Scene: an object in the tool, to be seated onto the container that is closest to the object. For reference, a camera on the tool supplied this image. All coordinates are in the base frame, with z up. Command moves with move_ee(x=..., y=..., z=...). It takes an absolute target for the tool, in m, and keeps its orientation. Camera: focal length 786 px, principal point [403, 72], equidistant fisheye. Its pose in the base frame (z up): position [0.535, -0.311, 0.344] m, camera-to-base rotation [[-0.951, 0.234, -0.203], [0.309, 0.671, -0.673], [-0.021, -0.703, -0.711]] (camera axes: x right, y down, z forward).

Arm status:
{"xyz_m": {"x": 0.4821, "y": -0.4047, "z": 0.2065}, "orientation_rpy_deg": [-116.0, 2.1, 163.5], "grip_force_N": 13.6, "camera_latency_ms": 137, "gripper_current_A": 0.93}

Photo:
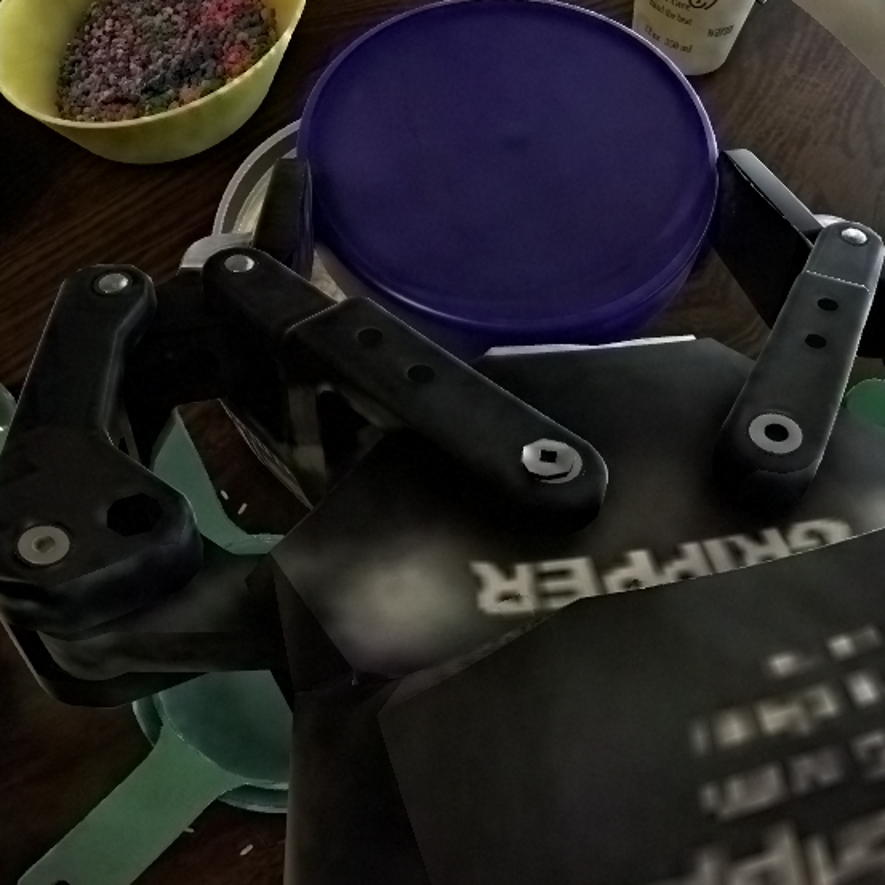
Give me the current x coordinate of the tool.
0.4821
